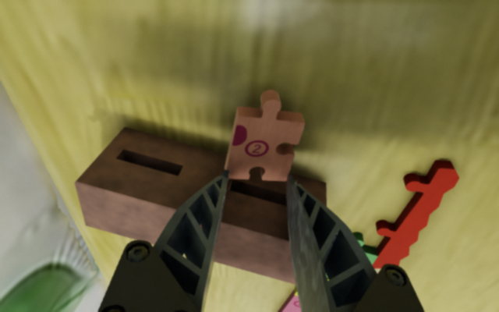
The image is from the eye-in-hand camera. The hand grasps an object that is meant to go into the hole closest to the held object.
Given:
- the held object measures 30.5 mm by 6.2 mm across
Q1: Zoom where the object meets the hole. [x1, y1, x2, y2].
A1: [150, 50, 340, 240]
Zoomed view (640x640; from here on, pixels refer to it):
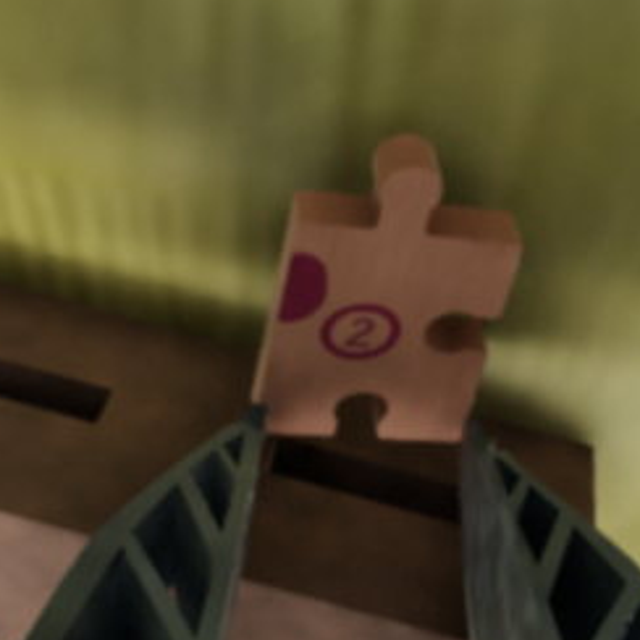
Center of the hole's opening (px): (374, 481)
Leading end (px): (355, 420)
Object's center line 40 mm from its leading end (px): (425, 208)
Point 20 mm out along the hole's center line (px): (407, 385)
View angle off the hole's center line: 43 deg
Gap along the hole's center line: 8.6 mm
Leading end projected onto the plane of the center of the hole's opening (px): (343, 460)
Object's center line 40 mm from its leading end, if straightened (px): (426, 189)
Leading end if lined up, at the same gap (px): (387, 442)
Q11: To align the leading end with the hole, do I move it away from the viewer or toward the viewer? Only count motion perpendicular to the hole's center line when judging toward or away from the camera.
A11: Toward
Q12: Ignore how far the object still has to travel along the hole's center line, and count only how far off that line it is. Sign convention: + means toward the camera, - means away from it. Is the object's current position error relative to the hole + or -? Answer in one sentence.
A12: The error is -.
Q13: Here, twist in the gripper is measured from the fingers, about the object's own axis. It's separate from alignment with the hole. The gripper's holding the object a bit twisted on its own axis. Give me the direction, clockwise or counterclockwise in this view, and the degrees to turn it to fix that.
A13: Clockwise, 8°
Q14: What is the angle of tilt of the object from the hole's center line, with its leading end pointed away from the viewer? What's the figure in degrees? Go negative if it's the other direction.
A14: 6
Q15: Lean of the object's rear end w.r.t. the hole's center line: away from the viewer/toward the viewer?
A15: Toward
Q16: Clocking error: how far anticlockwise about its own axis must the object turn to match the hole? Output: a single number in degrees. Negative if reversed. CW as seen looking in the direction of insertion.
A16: -17
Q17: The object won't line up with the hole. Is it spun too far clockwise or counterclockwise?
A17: It's spun 17° too far counterclockwise.
